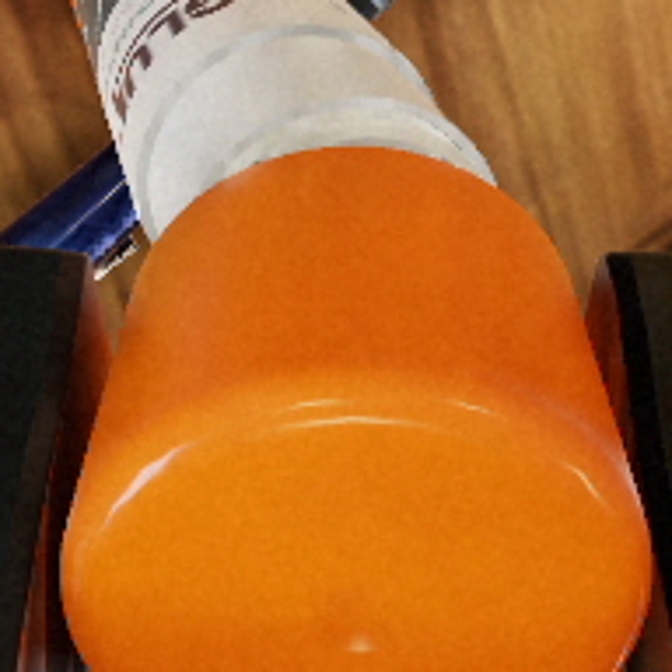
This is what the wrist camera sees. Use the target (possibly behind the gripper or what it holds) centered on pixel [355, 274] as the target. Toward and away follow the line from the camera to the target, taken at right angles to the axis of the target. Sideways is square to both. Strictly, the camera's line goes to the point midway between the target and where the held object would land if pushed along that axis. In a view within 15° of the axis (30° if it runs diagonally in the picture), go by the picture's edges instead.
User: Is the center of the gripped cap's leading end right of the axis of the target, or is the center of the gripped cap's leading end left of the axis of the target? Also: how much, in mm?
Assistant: 2.6 mm left
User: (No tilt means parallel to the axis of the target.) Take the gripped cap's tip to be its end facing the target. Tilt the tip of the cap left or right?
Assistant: Left
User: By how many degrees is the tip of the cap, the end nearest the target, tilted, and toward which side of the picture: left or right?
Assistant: 13° to the right
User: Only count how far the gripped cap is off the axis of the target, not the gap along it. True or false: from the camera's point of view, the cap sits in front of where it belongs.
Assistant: True
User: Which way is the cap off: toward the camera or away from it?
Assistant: Toward the camera, 3.4 mm.
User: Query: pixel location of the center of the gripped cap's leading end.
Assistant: [353, 346]
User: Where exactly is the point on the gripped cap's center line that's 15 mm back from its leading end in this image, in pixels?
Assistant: [363, 494]
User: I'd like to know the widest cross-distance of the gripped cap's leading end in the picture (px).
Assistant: 450
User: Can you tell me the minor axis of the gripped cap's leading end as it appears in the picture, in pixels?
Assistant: 374
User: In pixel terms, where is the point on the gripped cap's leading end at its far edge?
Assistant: [449, 502]
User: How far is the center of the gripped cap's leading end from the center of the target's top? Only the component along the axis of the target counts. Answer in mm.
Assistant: 12.7 mm
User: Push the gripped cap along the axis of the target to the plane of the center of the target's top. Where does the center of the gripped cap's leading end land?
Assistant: [301, 258]
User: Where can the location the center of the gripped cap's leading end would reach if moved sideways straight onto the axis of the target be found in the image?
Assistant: [414, 362]
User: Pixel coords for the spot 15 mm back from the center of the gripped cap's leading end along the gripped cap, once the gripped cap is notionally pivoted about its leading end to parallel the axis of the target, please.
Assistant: [436, 483]
